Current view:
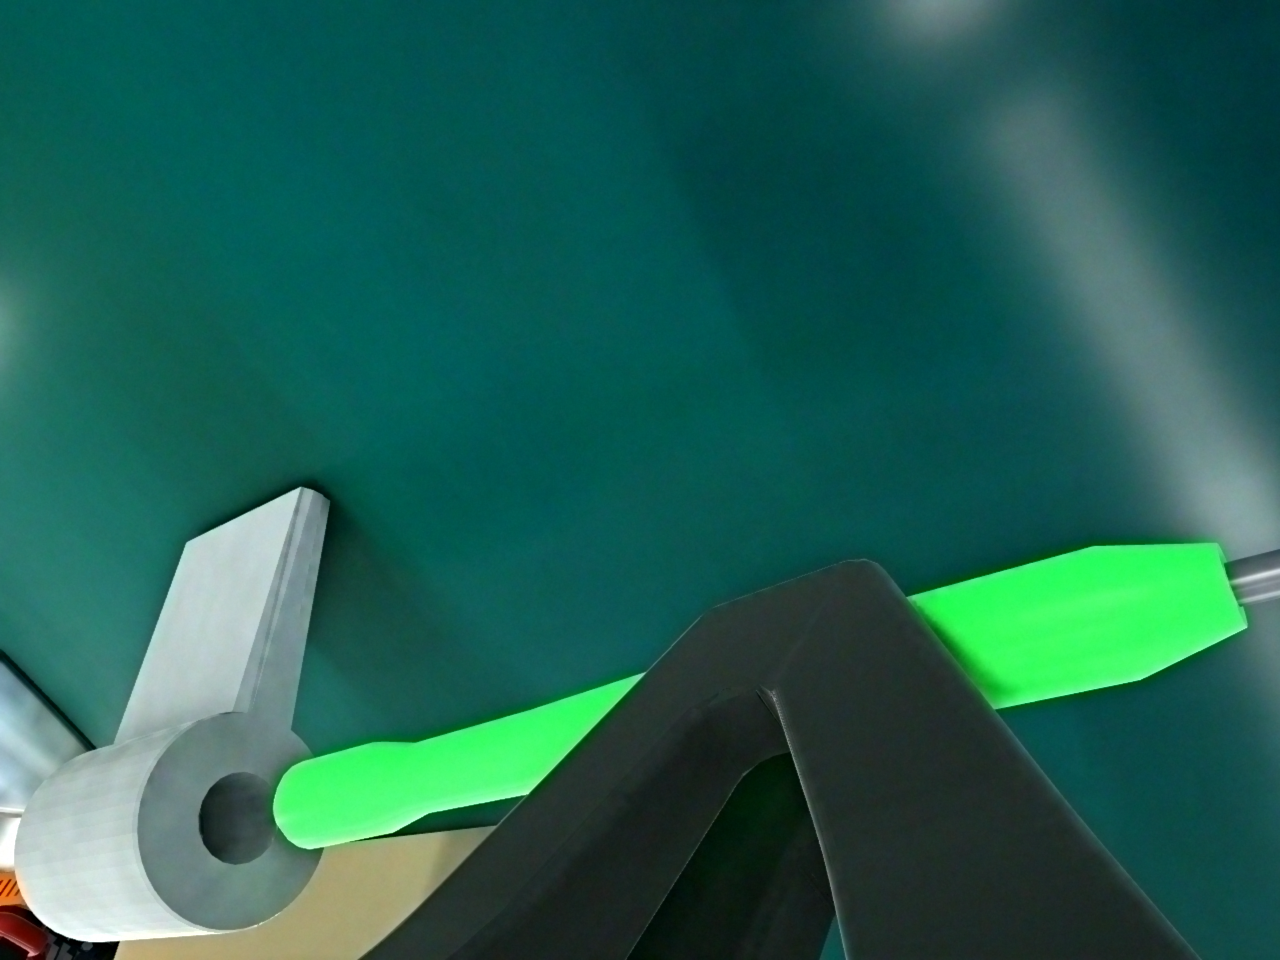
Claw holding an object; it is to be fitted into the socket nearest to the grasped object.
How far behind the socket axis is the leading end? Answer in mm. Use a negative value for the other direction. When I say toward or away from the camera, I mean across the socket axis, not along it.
0
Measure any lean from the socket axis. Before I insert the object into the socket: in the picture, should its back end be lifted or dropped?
Dropped
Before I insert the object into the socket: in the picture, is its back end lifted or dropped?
Lifted
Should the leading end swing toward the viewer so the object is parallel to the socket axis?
no
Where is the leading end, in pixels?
[294, 807]
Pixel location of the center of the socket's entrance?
[240, 817]
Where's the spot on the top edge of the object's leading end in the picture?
[290, 772]
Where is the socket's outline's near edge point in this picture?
[198, 825]
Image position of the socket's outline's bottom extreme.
[244, 864]
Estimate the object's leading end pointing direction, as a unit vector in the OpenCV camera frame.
[-0.80, 0.31, 0.51]
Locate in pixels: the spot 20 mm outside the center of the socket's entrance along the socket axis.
[354, 796]
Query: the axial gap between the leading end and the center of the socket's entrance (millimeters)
9
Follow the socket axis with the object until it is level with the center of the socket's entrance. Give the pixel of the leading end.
[244, 817]
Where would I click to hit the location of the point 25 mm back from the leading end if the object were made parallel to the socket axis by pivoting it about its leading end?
[458, 777]
